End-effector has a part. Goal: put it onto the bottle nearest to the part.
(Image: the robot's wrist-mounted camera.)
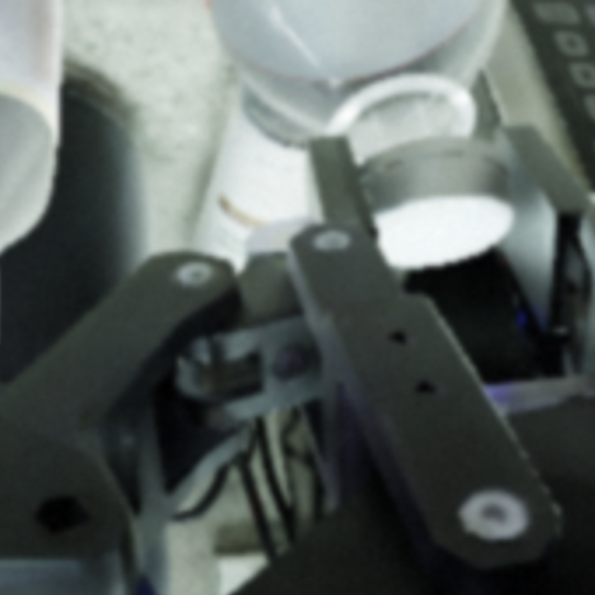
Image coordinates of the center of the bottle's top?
(413, 172)
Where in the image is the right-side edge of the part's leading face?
(505, 159)
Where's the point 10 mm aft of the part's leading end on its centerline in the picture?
(434, 228)
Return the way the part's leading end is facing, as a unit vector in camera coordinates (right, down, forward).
[-0.06, -0.83, 0.55]
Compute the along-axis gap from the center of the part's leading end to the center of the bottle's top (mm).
4.7 mm
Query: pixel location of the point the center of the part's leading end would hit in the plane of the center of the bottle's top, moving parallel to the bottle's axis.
(419, 155)
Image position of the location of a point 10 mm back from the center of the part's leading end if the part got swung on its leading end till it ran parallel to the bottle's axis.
(439, 223)
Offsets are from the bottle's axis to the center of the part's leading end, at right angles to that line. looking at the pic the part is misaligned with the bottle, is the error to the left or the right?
to the right
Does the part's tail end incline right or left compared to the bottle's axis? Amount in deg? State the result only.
left, 6°
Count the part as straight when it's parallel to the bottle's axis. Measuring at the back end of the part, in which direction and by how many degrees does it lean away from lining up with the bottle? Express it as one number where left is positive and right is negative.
+6°
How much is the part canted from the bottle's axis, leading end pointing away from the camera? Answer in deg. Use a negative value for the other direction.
-6
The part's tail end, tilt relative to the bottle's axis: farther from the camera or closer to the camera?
farther
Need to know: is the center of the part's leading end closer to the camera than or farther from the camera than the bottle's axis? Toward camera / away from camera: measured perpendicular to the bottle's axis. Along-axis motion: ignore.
closer
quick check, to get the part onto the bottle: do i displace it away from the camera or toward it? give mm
away from the camera, 4.5 mm
